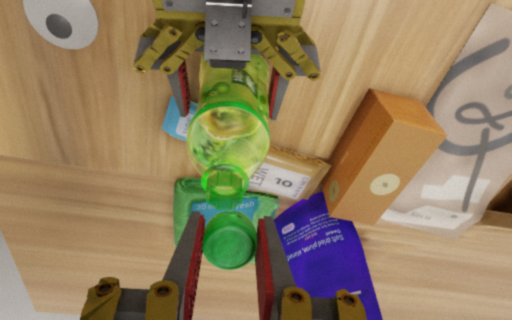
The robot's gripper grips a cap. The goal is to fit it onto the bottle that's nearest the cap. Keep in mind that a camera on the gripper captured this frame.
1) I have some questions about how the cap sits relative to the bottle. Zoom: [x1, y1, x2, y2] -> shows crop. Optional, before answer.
[170, 150, 310, 290]
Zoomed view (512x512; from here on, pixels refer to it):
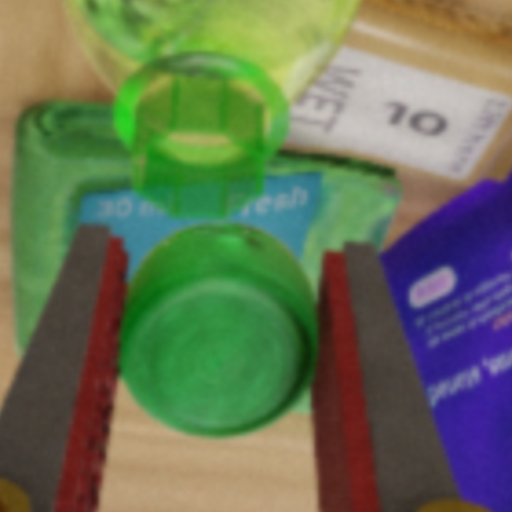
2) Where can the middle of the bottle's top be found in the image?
(198, 174)
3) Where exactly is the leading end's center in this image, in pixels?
(220, 299)
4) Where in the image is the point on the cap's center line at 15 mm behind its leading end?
(218, 354)
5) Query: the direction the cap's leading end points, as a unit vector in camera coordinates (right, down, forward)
[-0.06, -0.34, 0.94]
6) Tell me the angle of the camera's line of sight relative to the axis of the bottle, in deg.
47 degrees
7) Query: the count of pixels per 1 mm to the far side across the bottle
4.0
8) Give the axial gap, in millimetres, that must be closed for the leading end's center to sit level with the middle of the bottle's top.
26.1 mm
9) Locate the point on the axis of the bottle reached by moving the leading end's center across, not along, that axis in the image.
(189, 296)
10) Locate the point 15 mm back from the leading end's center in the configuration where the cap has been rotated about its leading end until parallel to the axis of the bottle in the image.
(216, 381)
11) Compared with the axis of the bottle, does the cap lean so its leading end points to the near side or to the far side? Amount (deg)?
Far side, 20 degrees
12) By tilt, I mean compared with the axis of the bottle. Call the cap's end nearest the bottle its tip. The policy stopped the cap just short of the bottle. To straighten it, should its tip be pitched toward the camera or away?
Its tip should be pitched toward the camera.
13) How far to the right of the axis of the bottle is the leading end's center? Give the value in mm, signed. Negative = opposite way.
+4.8
